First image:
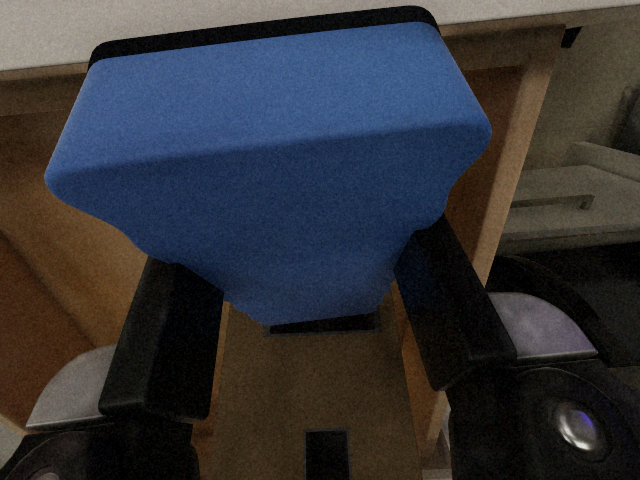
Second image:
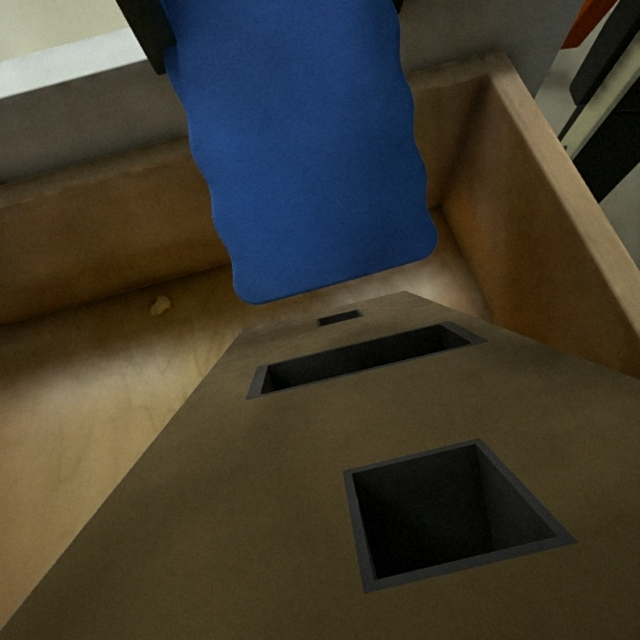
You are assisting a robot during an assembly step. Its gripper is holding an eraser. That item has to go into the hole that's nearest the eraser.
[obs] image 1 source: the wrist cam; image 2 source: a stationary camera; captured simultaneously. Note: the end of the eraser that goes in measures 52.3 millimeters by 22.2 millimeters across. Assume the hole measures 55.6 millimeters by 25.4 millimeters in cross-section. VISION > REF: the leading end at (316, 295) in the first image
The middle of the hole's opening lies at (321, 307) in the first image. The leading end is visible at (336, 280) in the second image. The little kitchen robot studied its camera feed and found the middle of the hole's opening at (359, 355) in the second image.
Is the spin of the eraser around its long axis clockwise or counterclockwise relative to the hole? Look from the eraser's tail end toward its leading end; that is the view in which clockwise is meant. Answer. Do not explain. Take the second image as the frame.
Counterclockwise
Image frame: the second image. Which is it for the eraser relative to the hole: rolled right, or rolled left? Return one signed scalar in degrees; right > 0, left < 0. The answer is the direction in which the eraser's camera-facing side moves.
4.5
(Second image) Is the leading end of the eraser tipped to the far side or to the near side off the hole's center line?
Far side
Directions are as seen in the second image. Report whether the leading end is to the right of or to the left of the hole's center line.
Left
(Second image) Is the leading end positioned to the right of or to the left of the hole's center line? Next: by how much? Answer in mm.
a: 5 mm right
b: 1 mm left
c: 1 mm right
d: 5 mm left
b
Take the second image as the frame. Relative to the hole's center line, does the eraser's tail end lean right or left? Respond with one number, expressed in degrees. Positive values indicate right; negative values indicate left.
-1.0
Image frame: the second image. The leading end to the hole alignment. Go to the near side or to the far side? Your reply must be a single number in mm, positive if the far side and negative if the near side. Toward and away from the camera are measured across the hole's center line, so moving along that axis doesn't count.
0
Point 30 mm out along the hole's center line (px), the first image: (319, 289)
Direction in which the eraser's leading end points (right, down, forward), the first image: [0.05, 0.44, 0.90]
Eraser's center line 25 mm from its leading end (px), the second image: (313, 186)
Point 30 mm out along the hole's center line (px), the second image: (335, 250)
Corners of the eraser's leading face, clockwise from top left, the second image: (252, 298), (405, 255), (436, 258), (248, 311)
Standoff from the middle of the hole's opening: 22 mm
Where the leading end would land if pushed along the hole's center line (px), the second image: (354, 357)
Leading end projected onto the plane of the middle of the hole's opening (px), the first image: (318, 308)
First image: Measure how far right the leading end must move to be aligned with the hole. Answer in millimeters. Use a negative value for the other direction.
1
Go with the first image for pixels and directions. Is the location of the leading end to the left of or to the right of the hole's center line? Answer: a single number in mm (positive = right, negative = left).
-1
